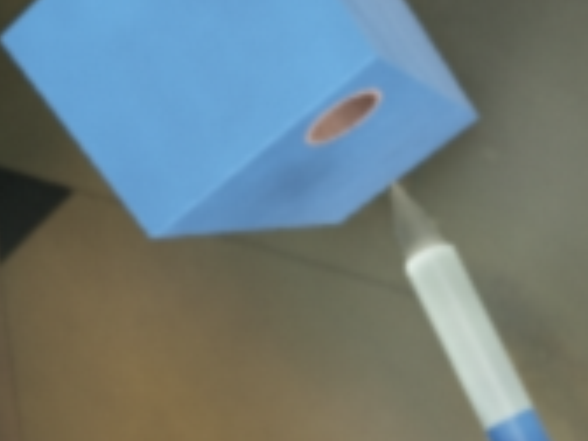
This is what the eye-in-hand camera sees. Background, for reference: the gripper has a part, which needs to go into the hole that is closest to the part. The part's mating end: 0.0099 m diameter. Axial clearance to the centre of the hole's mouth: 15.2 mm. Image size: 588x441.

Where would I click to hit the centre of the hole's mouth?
(344, 117)
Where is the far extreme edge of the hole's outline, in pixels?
(350, 127)
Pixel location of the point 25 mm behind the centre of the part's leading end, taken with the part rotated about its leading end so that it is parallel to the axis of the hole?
(464, 290)
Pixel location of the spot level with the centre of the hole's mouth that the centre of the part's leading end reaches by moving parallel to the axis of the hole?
(344, 113)
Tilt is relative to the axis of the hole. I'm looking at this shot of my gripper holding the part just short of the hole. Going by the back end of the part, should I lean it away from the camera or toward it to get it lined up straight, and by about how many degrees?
Away from the camera, 15°
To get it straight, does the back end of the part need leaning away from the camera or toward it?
Away from the camera
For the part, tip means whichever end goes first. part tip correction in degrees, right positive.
-7
